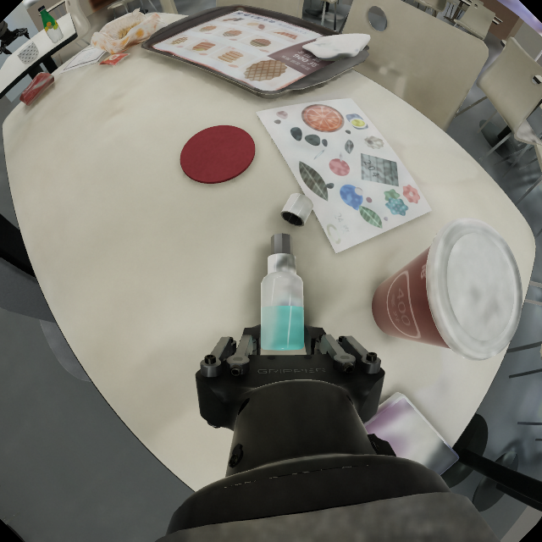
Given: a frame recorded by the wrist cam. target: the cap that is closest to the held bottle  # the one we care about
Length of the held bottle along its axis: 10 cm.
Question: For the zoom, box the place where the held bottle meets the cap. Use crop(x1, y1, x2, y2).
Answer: crop(200, 190, 330, 320)
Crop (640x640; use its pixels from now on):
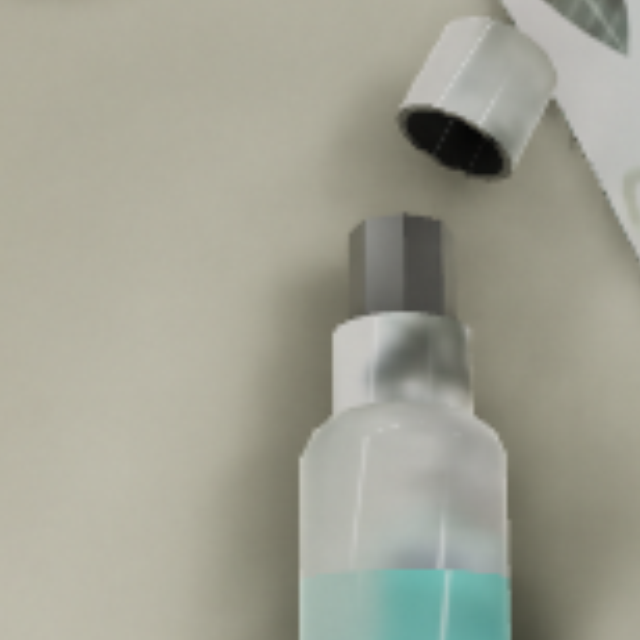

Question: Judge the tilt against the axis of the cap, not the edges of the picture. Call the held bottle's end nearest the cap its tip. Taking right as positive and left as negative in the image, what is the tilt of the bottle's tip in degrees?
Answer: -26.6°

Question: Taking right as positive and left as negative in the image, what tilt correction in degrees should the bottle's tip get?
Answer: 26.6°

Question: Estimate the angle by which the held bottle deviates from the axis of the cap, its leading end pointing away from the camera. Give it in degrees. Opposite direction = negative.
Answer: 5.7

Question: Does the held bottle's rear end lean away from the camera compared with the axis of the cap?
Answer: no
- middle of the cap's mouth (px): (454, 143)
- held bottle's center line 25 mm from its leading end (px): (402, 362)
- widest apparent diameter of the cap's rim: 110 px
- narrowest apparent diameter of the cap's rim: 45 px
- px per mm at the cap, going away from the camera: 2.1
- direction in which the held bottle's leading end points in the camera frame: [0.00, -0.97, 0.26]
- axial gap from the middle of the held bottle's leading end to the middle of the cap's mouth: 21.4 mm
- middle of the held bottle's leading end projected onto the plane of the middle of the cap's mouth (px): (450, 143)
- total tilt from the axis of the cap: 27.2°
